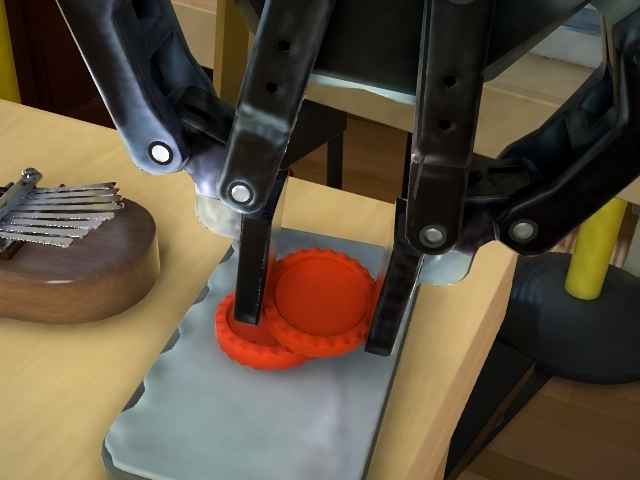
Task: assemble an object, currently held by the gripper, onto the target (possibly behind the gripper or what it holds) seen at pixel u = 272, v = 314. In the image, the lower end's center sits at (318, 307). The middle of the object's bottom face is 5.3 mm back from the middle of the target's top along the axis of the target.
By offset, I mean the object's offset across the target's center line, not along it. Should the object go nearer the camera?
No

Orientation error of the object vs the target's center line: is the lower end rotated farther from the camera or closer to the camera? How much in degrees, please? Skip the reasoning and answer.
Farther, 18 degrees

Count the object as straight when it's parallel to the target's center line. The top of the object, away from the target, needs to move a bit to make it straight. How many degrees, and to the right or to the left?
5° to the left
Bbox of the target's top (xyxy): [214, 279, 329, 352]
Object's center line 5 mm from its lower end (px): (320, 297)
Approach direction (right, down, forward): [-0.03, 0.83, 0.56]
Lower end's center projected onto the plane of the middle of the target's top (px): (318, 322)
